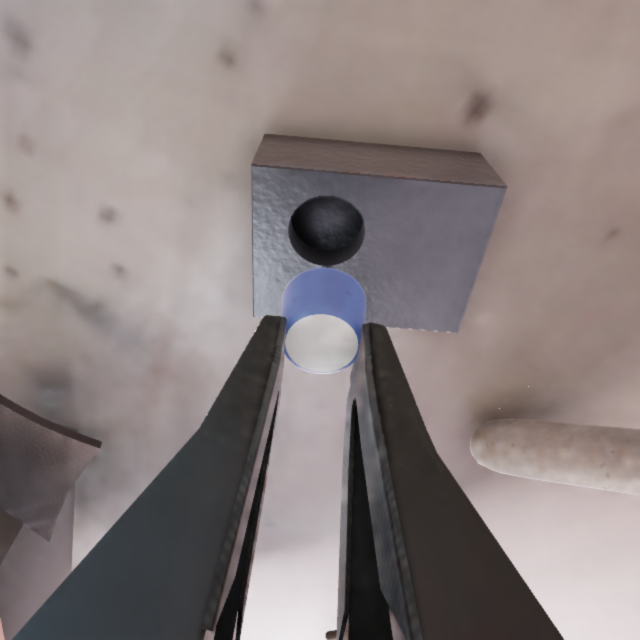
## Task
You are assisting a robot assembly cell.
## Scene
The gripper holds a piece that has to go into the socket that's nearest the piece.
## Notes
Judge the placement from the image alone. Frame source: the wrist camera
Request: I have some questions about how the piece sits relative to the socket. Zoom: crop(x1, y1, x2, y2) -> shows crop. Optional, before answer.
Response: crop(160, 140, 400, 380)
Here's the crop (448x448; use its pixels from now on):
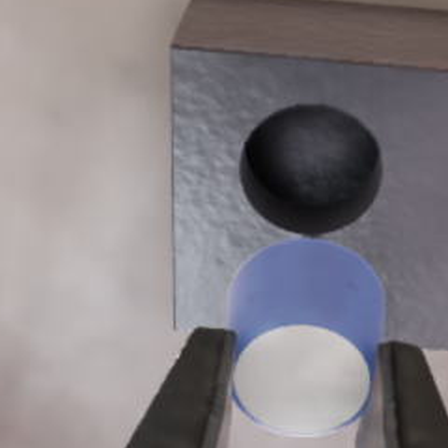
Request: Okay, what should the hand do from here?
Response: Swing the piece's back end 3 degrees away from the viewer, pivoting on its leading end. Move the piece 5.1 mm toward the viewer. Then push it straight in.
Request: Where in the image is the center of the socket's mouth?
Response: [310, 172]
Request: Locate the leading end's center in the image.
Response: [306, 306]
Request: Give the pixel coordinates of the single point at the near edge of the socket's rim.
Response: [313, 103]
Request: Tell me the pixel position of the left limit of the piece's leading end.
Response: [227, 303]
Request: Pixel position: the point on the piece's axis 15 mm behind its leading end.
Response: [301, 379]
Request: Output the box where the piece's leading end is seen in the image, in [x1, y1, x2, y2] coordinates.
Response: [227, 236, 385, 370]
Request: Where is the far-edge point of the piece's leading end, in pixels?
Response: [303, 370]
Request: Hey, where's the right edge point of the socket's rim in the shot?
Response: [382, 175]
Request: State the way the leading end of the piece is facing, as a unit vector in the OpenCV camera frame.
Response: [0.04, -0.56, 0.83]
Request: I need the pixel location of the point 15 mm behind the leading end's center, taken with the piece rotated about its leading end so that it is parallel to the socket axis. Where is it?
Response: [303, 384]
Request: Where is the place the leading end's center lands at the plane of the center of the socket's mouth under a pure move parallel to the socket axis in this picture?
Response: [309, 203]
